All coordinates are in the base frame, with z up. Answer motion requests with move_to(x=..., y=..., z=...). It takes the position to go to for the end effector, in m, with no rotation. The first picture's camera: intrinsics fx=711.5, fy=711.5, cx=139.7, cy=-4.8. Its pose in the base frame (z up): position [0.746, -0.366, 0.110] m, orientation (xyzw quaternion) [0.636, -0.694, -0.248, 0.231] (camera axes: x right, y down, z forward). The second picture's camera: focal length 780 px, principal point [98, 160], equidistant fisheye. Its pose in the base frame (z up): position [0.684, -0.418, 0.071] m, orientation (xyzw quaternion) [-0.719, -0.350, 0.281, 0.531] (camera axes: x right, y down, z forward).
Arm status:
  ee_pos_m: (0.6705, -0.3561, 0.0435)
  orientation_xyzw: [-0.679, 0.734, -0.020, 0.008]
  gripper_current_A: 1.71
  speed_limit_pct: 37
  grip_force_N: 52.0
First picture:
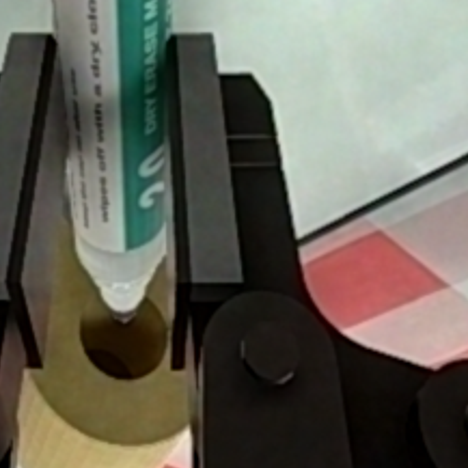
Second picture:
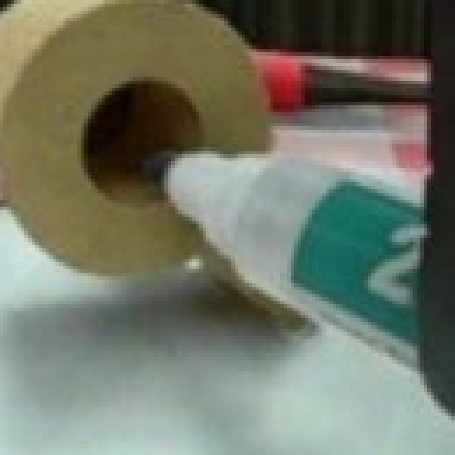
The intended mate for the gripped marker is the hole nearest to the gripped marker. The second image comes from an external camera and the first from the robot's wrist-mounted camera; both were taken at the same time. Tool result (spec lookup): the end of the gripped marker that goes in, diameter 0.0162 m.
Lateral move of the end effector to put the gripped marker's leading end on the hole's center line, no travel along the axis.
move_to(x=0.6704, y=-0.3563, z=0.0459)

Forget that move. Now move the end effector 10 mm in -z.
move_to(x=0.6705, y=-0.3561, z=0.0335)
